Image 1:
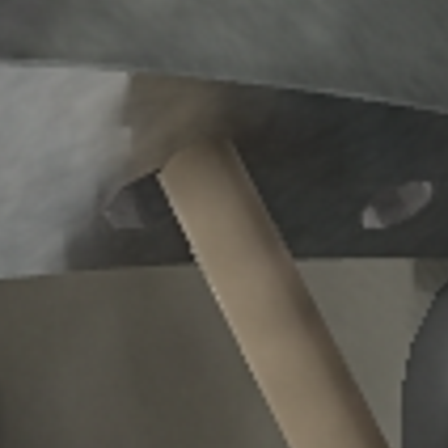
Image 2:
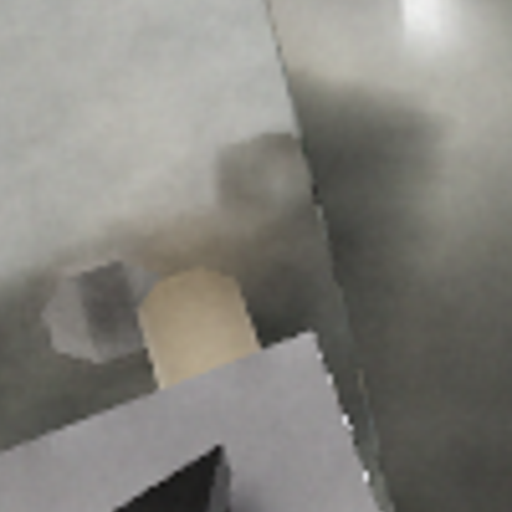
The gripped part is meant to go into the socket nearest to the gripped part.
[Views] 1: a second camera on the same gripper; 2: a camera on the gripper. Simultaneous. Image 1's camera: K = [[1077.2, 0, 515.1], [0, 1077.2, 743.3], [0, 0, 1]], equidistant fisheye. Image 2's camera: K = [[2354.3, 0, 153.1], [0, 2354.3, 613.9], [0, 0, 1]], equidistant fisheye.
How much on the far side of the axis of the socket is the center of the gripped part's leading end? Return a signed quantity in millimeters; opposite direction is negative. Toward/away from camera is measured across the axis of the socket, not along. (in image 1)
-3.9

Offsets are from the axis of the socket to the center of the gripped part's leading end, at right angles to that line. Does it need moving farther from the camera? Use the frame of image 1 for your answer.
Yes.

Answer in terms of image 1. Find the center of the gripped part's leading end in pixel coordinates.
[197, 165]

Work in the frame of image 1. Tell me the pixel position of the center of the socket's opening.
[151, 198]

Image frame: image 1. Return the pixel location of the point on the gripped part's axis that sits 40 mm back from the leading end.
[326, 423]

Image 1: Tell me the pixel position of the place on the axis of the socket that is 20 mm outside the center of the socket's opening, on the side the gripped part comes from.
[209, 318]

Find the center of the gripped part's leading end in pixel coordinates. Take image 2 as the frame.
[190, 309]

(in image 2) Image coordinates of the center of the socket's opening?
[107, 313]

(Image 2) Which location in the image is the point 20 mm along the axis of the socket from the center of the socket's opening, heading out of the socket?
[149, 459]

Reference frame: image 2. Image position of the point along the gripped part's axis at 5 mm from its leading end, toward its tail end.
[201, 344]

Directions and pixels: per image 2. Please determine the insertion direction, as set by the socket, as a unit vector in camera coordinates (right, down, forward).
[-0.20, -0.76, 0.62]

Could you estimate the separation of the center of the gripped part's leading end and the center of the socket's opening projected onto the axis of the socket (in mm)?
0.9 mm

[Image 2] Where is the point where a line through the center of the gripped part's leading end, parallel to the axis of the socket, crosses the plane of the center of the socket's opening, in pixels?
[188, 303]

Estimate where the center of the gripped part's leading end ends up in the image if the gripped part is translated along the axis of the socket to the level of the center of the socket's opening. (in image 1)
[194, 160]
